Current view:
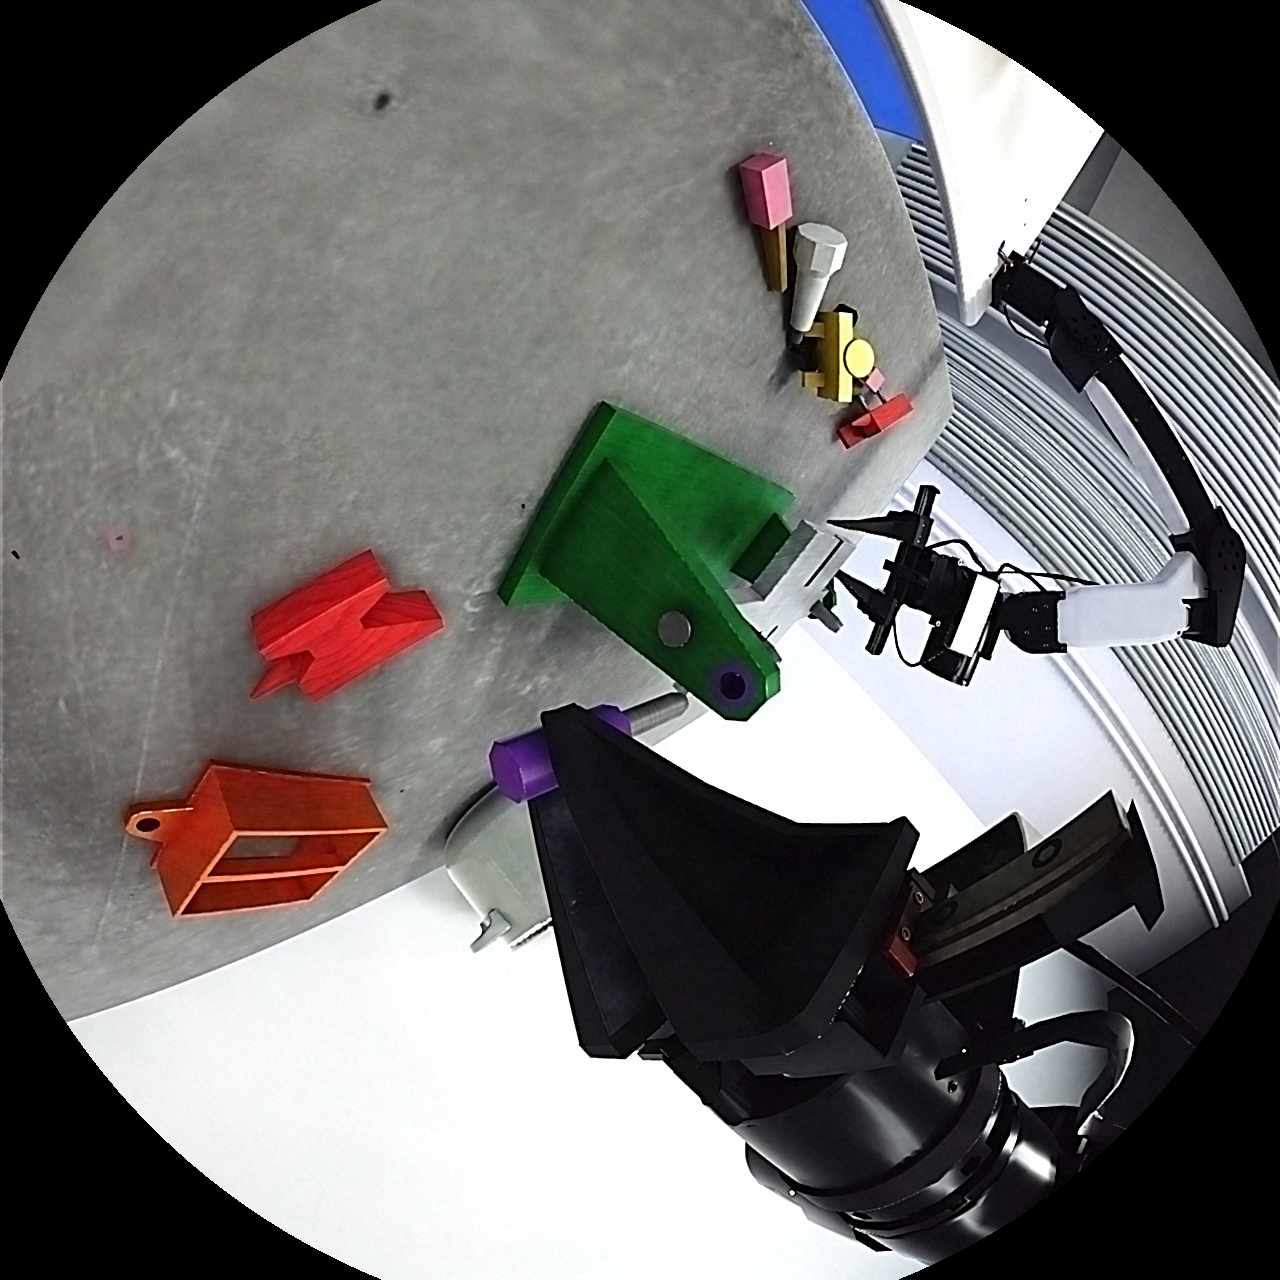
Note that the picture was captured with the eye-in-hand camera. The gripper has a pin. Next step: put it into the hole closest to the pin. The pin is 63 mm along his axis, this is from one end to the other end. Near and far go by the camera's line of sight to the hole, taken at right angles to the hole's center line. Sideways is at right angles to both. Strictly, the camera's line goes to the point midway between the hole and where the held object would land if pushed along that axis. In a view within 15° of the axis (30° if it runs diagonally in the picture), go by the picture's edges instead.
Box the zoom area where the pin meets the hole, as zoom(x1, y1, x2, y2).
zoom(610, 590, 790, 770)
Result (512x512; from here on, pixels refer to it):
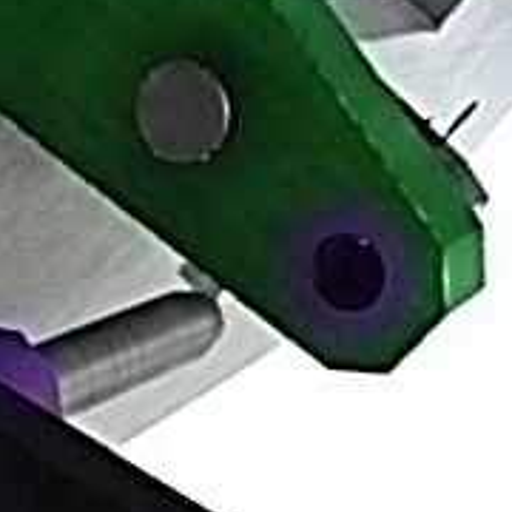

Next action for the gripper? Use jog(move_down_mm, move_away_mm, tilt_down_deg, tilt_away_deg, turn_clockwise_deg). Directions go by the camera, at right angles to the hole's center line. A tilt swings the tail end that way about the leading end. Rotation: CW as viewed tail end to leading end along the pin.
jog(2.7, -1.7, 1, -8, 0)

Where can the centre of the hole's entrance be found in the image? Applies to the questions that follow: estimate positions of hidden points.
[348, 272]

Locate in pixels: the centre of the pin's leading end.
[204, 317]

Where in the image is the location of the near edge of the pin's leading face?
[224, 307]

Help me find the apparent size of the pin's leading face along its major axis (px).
61

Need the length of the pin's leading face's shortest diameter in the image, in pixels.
45

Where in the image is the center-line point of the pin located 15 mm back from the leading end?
[111, 356]

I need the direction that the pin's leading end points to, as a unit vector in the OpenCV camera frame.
[0.68, -0.17, 0.71]

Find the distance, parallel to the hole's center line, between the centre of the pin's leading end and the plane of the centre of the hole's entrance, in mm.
31.4 mm

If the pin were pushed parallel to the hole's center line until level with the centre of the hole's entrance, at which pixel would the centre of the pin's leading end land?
[328, 258]

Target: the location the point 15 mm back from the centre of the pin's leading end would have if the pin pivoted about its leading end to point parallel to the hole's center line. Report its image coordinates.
[127, 352]

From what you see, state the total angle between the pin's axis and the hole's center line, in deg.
8
